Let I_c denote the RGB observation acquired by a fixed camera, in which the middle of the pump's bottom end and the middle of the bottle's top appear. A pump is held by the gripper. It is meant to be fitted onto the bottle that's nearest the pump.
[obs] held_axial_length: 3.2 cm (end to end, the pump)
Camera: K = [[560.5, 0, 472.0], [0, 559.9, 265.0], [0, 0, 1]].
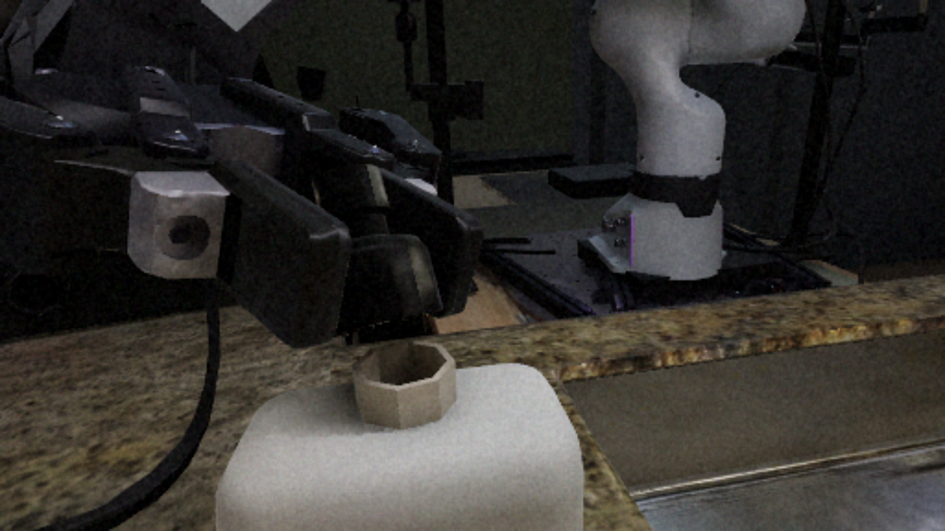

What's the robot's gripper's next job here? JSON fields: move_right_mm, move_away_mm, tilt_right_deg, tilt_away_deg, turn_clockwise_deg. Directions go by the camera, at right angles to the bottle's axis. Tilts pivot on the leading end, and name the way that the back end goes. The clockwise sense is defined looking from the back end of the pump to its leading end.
{"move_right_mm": 2.9, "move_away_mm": -2.3, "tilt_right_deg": 8, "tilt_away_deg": -23, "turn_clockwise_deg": 0}
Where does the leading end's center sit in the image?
(384, 326)
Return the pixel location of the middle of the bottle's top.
(403, 362)
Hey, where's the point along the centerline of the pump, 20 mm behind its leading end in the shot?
(359, 226)
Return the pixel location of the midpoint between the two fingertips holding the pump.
(398, 289)
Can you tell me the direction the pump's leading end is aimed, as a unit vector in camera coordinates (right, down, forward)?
[0.25, 0.97, -0.04]
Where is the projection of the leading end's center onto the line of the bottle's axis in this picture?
(400, 329)
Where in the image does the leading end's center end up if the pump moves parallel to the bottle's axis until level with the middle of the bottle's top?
(388, 359)
